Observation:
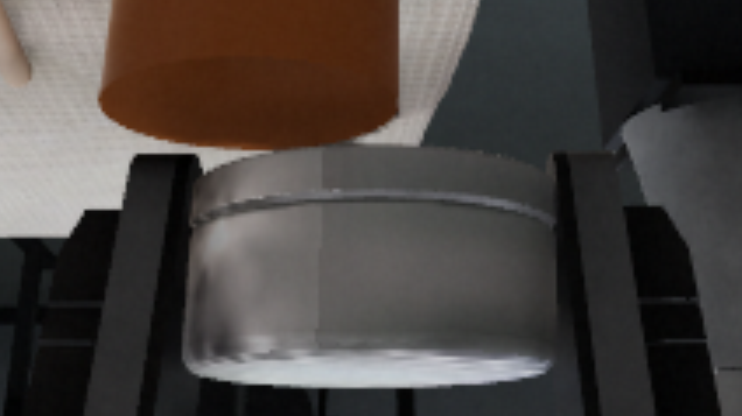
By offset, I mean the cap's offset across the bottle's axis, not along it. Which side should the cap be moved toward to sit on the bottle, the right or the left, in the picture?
left

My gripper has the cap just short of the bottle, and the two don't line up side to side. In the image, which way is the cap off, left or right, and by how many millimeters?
Right, 14.3 mm

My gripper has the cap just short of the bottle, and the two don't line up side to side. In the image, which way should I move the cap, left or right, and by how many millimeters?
Left, 14.3 mm

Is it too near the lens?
No

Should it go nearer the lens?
Yes

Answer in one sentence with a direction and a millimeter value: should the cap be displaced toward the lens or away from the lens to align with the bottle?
It should be displaced 2.4 mm toward the lens.
